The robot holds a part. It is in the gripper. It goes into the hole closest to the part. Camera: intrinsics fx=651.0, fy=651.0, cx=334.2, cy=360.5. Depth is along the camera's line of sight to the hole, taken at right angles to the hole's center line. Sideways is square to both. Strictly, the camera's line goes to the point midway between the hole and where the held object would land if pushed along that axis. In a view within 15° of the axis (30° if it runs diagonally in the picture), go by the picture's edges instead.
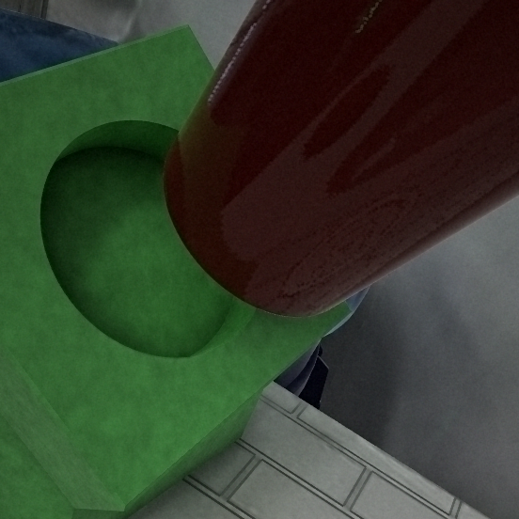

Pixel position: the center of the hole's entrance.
[167, 238]
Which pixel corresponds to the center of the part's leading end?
[264, 219]
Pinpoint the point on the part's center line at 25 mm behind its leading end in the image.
[311, 172]
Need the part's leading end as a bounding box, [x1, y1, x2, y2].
[161, 125, 351, 319]
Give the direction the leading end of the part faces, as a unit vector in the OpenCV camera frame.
[-0.61, 0.38, 0.70]
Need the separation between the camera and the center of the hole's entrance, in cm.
21.6 cm
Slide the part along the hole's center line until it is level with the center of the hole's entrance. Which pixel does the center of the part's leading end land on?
[224, 240]
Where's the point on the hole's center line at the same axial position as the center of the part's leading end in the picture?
[204, 214]
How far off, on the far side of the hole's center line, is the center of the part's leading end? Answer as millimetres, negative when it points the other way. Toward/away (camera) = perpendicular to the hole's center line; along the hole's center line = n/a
19
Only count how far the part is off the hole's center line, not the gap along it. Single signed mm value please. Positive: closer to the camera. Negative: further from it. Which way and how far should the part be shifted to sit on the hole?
19
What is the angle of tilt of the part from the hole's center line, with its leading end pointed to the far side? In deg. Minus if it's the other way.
-8
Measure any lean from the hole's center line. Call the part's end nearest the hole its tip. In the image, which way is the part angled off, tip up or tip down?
Tip down
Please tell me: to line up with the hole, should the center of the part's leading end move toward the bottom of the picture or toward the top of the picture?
Up
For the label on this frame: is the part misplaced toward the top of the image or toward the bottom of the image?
Bottom
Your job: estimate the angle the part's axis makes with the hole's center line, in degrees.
14°
